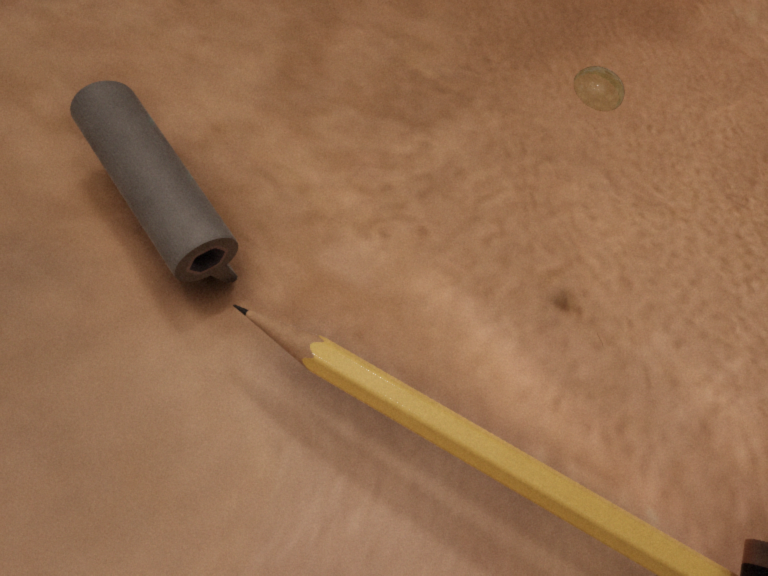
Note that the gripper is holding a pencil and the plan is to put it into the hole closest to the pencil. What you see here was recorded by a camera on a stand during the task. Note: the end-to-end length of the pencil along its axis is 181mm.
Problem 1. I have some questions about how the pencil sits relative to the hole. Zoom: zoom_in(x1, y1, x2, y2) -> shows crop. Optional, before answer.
zoom_in(80, 170, 390, 480)
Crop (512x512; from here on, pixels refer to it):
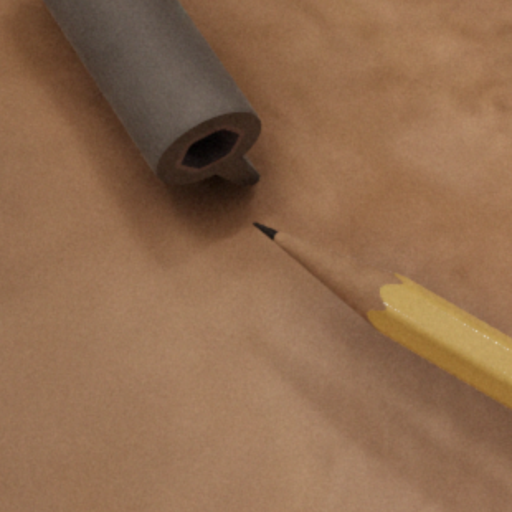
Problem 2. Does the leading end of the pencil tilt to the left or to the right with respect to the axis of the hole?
left
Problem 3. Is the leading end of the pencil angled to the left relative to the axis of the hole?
yes
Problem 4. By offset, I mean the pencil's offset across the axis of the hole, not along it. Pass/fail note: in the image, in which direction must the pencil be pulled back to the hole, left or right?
Right
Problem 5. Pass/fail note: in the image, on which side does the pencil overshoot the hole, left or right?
Left
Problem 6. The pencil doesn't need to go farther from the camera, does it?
Yes, it does.
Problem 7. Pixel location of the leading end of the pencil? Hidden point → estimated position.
(253, 222)
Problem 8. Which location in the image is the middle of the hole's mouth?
(210, 149)
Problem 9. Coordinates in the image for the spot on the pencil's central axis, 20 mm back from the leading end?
(388, 301)
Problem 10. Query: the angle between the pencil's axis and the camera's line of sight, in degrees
69
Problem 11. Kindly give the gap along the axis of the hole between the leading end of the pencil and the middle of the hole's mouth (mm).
14
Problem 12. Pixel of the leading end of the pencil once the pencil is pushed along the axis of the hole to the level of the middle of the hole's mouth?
(197, 138)
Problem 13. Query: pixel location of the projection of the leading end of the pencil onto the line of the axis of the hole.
(264, 230)
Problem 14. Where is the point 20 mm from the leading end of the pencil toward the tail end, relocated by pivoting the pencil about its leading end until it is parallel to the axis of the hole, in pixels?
(340, 353)
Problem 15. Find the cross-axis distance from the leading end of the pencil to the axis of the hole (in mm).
4
